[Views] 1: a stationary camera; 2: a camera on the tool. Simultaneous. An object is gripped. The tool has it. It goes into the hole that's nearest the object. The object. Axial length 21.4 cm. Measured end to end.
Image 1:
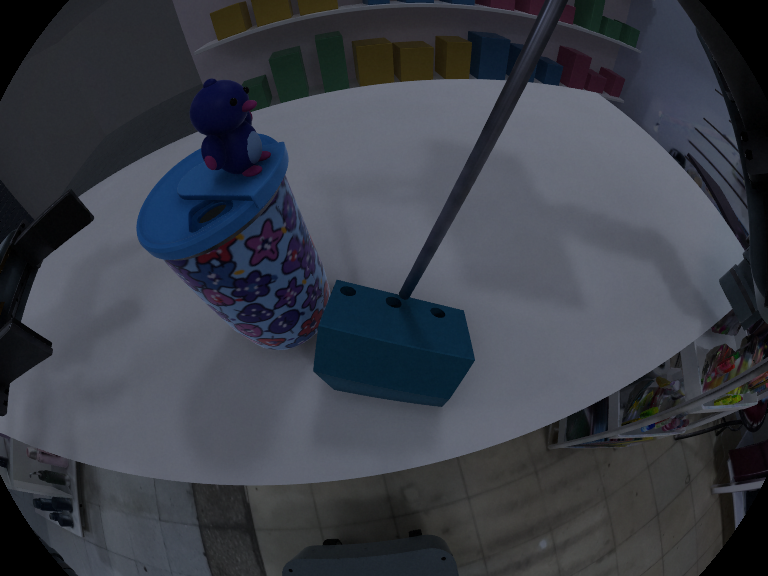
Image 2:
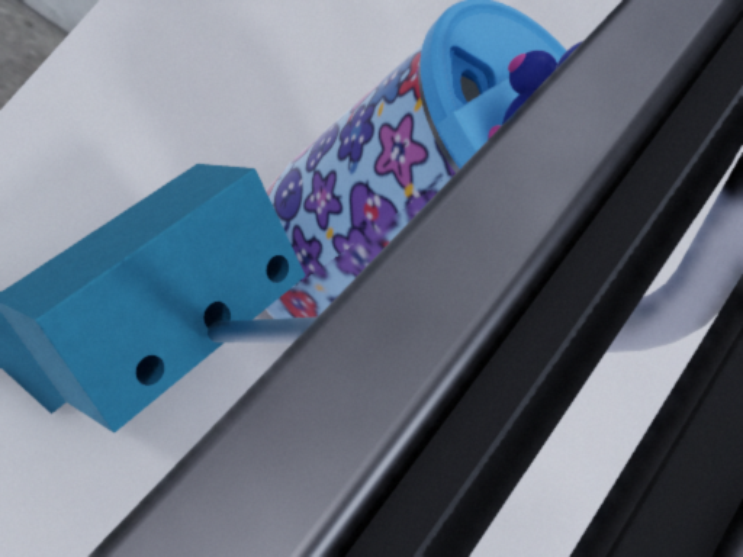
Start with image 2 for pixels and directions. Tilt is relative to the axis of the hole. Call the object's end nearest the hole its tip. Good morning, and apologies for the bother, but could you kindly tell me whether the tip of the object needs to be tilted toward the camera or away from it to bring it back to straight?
Toward

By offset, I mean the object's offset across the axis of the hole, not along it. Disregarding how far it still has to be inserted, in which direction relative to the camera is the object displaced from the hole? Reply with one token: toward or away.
toward

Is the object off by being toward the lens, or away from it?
Toward the lens, 2 mm.

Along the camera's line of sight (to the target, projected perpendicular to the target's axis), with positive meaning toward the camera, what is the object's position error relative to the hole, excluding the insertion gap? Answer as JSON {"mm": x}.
{"mm": 2}

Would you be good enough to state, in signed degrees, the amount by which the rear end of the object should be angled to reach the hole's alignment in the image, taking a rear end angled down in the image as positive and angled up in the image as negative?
+8°

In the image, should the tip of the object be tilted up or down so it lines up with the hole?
up

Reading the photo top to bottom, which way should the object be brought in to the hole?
Toward the top

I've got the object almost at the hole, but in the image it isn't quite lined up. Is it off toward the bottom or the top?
bottom
